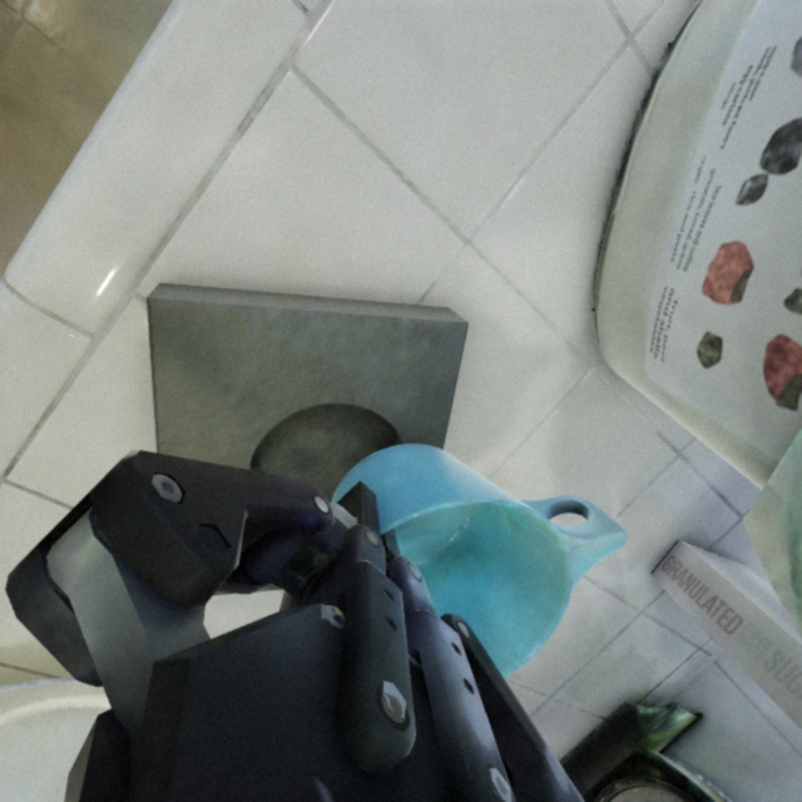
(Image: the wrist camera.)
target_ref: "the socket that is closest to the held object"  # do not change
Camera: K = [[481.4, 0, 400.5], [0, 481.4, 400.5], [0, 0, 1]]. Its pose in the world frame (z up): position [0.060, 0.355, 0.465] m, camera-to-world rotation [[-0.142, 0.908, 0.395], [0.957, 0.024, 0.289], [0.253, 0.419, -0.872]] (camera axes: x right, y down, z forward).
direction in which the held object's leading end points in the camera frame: [-0.26, -0.42, 0.87]
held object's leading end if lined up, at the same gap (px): x=338, y=503
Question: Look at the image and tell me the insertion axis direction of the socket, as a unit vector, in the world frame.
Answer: [0.00, 0.00, -1.00]
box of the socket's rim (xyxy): [248, 403, 407, 537]
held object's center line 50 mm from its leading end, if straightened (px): x=434, y=585
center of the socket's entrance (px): x=331, y=475
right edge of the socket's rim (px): x=406, y=449
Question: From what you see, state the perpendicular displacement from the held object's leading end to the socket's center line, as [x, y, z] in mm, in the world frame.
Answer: [-1.9, -29.7, 0.0]
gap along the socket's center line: 23.4 mm
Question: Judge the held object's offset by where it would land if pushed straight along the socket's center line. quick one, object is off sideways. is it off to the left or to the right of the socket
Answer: to the right
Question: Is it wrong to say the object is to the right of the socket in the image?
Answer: No
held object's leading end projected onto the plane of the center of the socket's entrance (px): x=389, y=476
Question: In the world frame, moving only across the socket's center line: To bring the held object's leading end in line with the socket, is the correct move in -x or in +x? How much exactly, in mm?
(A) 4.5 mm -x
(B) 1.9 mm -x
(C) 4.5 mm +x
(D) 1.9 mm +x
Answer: B
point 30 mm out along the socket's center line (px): x=340, y=513
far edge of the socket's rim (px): x=352, y=532
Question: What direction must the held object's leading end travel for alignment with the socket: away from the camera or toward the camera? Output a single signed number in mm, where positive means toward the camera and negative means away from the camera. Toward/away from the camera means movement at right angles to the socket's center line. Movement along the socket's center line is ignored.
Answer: 12.5
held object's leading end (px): x=400, y=504
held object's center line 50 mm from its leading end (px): x=434, y=584
